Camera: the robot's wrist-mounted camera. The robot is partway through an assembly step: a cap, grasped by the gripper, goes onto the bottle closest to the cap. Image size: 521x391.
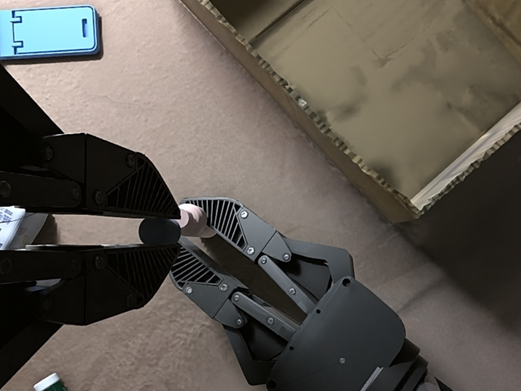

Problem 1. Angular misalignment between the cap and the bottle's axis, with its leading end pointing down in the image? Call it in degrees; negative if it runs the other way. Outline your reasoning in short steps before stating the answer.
Leading end at (168, 232)
10 mm back along its center line: (157, 231)
If it were straight, that would be at (162, 231)
The difference has a component of 0.8 px down in the image
At about 2.03 px/mm, that's 0.8 / 2.03 = 0.4 mm
Its rear end leans asin(0.4 / 10) = 2° that way, so its leading end points up in the image
Final answer: -2
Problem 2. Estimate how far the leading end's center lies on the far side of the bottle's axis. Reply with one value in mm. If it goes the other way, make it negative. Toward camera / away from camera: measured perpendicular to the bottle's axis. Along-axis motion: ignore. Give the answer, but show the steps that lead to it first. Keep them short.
Leading end at (168, 232), bottle at (179, 218)
Gap along the axis ≈ 27.2 mm
Pushed straight on, it lands at (184, 233)
Its miss has a component of 7.4 px towards the camera
Scale that way ≈ 1.7 px/mm
Offset = 7.4 / 1.7 = 4.4 mm
Final answer: -4.4
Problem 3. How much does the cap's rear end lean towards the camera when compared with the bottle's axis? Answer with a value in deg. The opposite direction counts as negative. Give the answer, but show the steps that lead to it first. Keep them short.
If it were straight, the cap would be seen about 18° from end-on
It's seen about 33° from end-on
Its rear end leans 33 - 18 = 15° away from the camera, so its leading end points towards the camera
Final answer: -15
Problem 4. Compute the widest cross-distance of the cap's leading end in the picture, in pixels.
29 px
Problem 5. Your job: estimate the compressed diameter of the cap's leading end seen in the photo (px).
26 px
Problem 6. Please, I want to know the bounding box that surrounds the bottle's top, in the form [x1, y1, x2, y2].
[169, 208, 188, 227]
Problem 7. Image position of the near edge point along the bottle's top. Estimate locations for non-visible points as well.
(188, 219)
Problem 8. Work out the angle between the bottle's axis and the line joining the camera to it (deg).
17°
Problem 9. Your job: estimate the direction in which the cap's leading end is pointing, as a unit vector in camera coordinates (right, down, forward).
[0.25, 0.01, 0.97]
